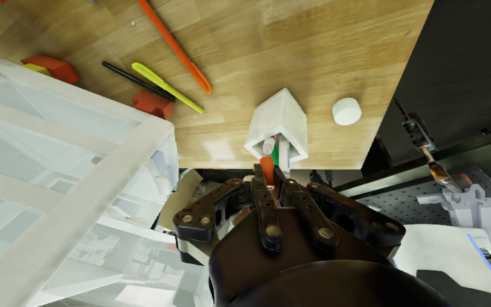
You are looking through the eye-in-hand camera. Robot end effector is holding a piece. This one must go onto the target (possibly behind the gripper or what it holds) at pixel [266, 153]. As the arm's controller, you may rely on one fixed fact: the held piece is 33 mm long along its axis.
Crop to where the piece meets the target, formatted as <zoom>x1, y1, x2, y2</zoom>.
<zoom>210, 100, 310, 200</zoom>
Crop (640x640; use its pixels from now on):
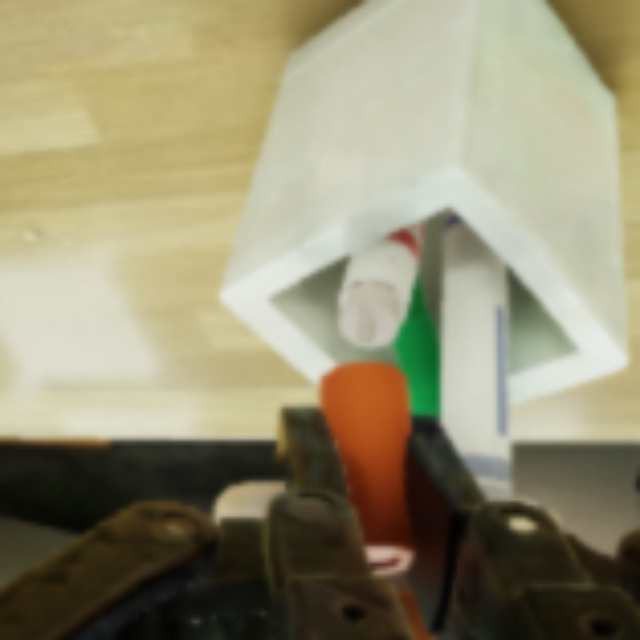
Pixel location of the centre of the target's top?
(364, 344)
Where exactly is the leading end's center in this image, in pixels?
(362, 382)
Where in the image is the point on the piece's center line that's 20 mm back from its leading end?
(369, 486)
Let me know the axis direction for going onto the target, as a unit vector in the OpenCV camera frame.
[0.22, -0.75, 0.62]
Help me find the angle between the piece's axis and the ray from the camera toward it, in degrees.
61
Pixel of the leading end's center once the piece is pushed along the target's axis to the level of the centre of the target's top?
(373, 314)
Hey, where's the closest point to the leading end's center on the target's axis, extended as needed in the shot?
(352, 412)
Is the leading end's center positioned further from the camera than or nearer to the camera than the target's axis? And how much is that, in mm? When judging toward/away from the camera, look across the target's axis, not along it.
9.3 mm nearer
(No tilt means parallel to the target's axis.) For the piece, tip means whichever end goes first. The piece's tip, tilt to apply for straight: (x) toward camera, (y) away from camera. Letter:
y
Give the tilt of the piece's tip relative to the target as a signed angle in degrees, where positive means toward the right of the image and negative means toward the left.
-11°
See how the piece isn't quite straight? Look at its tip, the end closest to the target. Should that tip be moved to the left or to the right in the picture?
Right
